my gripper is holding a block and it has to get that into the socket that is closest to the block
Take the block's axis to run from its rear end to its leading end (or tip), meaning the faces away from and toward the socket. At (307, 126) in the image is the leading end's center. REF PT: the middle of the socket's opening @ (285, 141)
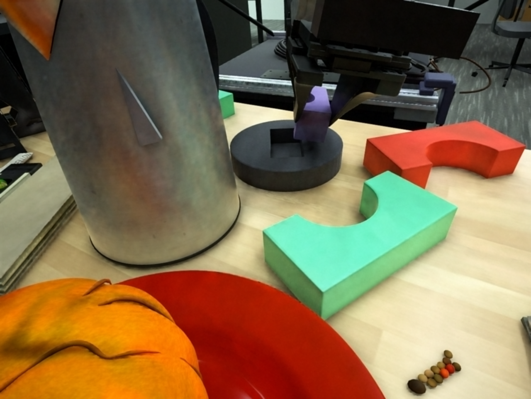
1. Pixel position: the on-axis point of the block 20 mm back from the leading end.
(310, 111)

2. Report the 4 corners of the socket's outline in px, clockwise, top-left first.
(269, 128), (299, 127), (304, 156), (269, 157)

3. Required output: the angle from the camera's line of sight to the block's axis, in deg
63.5

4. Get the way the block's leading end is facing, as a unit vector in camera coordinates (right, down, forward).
[-0.11, 0.75, 0.65]

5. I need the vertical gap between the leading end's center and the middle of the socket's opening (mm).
15

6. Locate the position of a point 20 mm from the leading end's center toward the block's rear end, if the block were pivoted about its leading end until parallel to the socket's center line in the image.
(308, 110)

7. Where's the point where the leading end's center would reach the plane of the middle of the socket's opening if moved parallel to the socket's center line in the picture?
(307, 136)

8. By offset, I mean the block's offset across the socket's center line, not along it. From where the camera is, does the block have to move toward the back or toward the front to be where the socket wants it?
front

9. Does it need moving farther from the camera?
No.

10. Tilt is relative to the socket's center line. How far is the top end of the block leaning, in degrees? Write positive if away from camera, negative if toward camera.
-3.1°

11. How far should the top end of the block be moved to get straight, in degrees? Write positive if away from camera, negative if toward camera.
+3.1°

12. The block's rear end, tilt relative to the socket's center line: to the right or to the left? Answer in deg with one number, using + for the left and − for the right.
-9.2

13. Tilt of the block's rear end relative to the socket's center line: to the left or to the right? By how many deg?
9.2 degrees right
